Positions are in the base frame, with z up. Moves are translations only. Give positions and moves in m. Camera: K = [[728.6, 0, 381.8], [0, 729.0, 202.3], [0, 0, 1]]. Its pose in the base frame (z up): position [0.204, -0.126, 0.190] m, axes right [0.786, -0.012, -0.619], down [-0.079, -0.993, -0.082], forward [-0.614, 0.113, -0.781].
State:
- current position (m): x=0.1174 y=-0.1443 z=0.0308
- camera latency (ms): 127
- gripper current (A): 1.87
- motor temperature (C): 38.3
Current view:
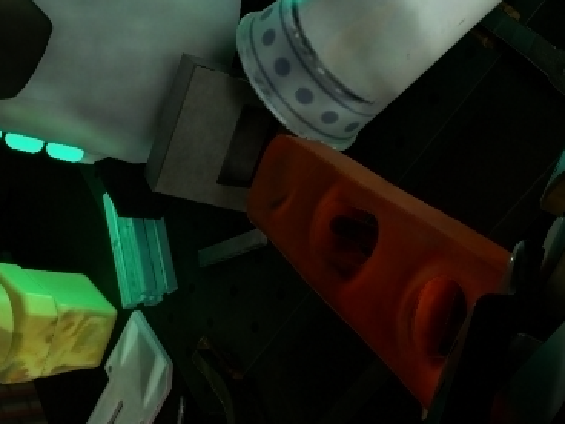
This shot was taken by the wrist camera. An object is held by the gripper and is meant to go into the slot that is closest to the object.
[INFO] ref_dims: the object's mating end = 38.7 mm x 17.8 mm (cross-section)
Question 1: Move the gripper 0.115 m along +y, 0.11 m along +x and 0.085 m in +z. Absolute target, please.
x=0.2274 y=-0.0293 z=0.1158

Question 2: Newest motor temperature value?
38.3 C

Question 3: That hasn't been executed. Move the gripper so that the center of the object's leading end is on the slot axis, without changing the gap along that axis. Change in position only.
x=0.0000 y=-0.0001 z=-0.0001
